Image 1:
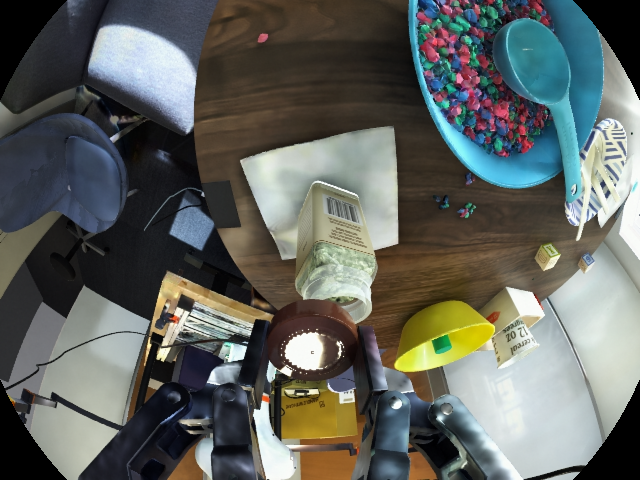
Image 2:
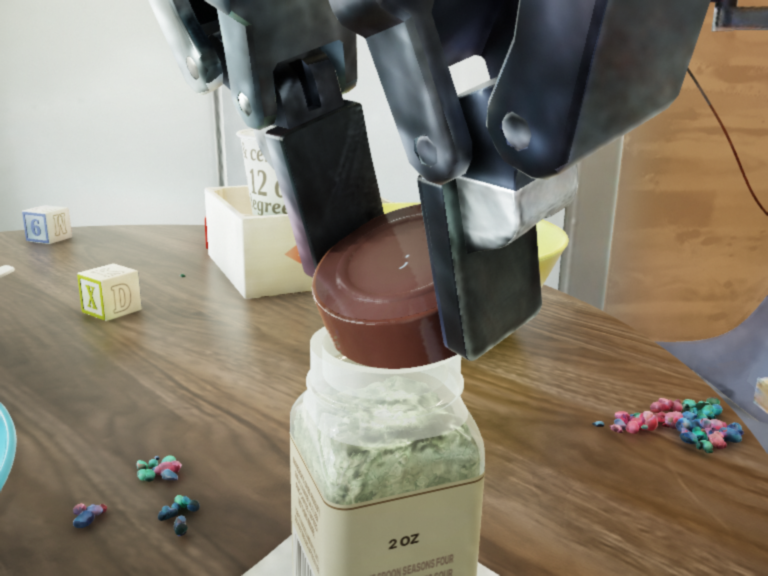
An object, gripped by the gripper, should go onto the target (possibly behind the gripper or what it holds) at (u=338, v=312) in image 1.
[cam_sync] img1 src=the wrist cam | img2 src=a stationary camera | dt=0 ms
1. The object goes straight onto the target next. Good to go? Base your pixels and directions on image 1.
Not yet. Swing the object's back end 24 degrees to the far side, pivoting on its leading end. Shift the object 14.6 mm right and 4.2 mm to the far side. Then push it straight on.
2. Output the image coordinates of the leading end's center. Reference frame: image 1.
(312, 336)
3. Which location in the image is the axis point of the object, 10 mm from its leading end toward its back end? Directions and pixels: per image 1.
(312, 349)
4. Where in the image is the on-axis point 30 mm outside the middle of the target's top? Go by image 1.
(343, 363)
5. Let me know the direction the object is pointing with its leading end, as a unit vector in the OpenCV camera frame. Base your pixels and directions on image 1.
[-0.04, -0.30, 0.95]
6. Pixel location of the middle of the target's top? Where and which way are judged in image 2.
(385, 341)
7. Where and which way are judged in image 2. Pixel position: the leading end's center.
(421, 299)
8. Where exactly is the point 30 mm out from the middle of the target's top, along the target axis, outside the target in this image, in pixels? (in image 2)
(388, 223)
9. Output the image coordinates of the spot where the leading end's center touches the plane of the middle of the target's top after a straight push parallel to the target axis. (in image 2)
(419, 363)
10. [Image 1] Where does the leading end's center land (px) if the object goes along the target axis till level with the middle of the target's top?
(311, 310)
